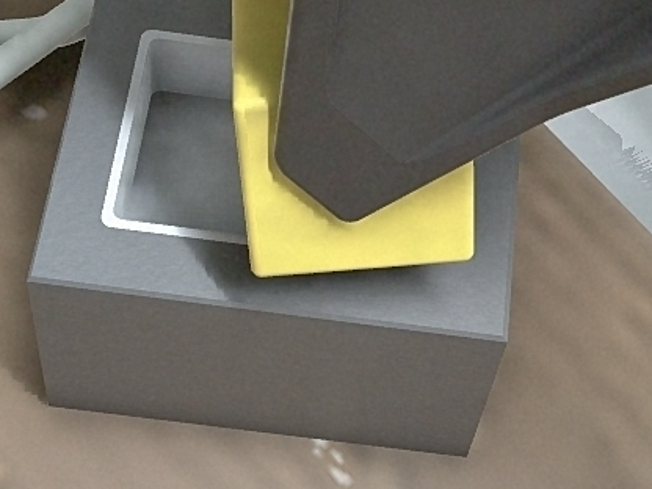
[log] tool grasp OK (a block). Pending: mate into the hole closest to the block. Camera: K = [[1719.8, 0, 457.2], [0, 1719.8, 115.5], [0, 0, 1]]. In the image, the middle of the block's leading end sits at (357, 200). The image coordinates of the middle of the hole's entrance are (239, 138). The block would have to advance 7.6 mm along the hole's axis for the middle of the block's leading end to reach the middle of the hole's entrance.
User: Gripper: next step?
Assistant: Swing the block's rear end 8° to the right and 19° toward the viewer, pivoting on its bottom. Turn it 9° clockwise, as seen from its rear end. Move the block 15 mm to the left and 12 mm away from the viewer. Then guide it straight in.
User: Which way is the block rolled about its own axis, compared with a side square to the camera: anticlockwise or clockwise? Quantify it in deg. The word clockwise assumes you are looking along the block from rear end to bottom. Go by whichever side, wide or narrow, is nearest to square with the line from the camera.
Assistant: Anticlockwise, 1°
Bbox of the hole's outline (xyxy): [111, 37, 358, 247]
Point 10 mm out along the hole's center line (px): (241, 94)
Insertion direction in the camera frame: [-0.13, 0.54, 0.83]
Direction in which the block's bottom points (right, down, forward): [0.01, 0.79, 0.62]
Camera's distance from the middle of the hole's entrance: 21.5 cm
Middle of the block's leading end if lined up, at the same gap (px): (241, 105)
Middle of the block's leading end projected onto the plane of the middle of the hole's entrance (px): (352, 231)
